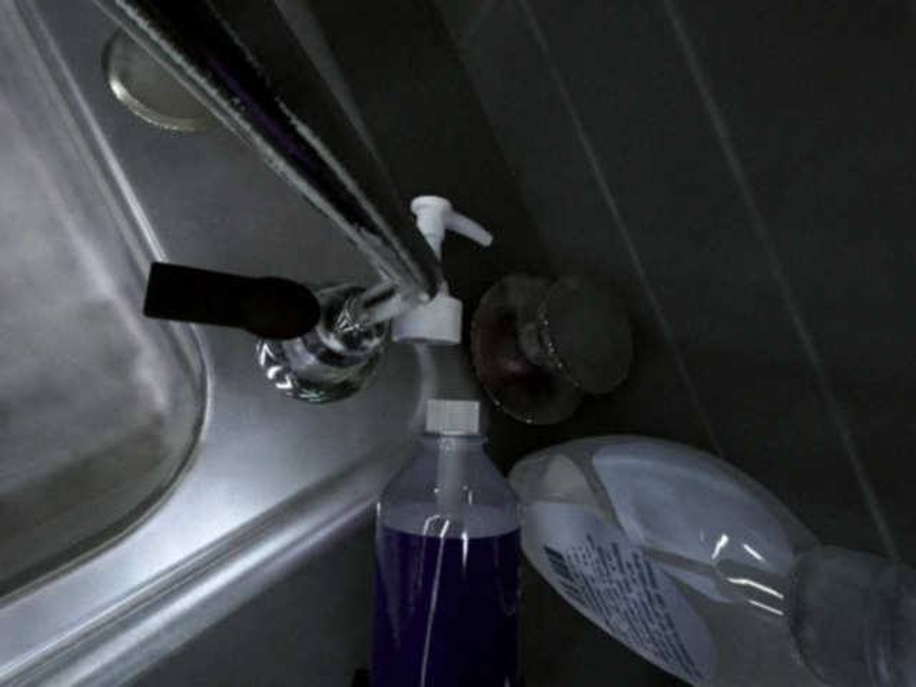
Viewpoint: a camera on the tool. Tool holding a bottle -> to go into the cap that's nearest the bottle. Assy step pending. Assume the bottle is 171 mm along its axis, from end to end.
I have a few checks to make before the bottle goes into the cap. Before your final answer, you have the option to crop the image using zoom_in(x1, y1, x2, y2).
zoom_in(320, 250, 700, 630)
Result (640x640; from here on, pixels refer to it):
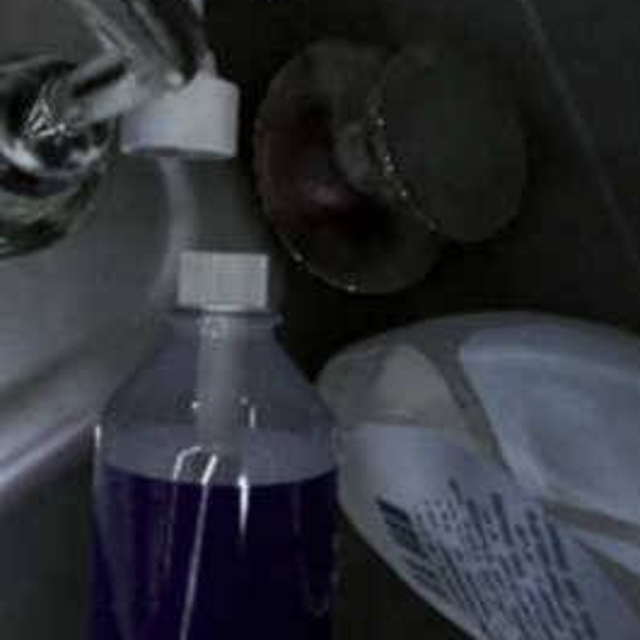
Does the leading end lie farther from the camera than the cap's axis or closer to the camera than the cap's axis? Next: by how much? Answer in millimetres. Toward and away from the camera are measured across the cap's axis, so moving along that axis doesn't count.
Unclear from this view: probably between 8.0 mm closer and 12.0 mm farther. A closer look or another angle would help.
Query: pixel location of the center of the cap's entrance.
[178, 153]
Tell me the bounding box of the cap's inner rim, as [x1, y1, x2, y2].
[130, 147, 226, 158]
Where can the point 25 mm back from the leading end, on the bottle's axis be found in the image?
[220, 379]
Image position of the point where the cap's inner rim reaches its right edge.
[226, 155]
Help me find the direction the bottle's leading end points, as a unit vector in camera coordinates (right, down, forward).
[0.04, -0.99, 0.12]
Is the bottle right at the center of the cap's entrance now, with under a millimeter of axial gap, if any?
No
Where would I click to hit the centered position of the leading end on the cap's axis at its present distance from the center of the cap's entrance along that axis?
[173, 250]
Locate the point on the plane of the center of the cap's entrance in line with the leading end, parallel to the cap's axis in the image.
[229, 153]
